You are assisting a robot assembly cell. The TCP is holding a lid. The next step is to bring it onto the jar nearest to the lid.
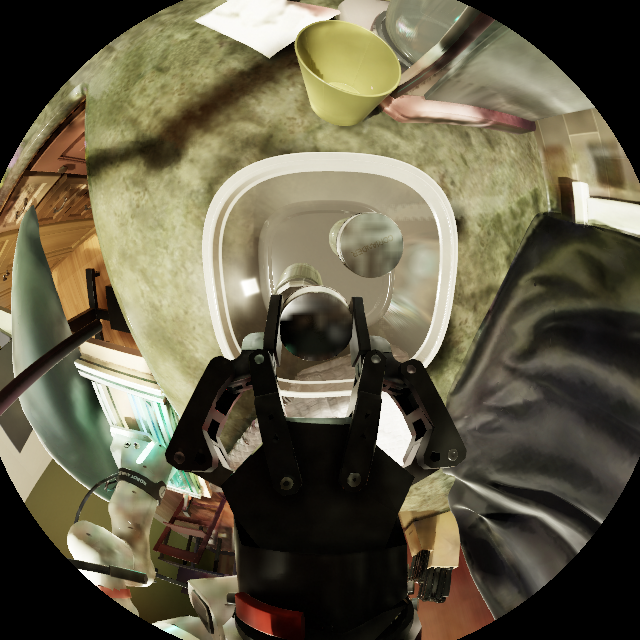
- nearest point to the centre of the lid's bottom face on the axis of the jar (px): (297, 320)
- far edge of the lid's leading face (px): (315, 351)
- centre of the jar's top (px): (298, 310)
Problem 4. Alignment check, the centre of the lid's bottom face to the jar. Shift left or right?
left
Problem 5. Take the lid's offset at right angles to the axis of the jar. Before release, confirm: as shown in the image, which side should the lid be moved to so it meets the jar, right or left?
Left
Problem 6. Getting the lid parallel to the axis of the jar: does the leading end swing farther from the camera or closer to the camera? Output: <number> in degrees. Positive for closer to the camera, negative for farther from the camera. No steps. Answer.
2
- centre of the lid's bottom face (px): (315, 319)
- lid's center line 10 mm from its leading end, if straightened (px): (316, 326)
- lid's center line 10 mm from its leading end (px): (315, 326)
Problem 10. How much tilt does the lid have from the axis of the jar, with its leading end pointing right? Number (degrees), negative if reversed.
1
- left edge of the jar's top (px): (270, 310)
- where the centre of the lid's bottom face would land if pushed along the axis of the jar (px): (314, 310)
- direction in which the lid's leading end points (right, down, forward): [-0.04, -0.35, 0.93]
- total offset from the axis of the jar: 11.2 mm
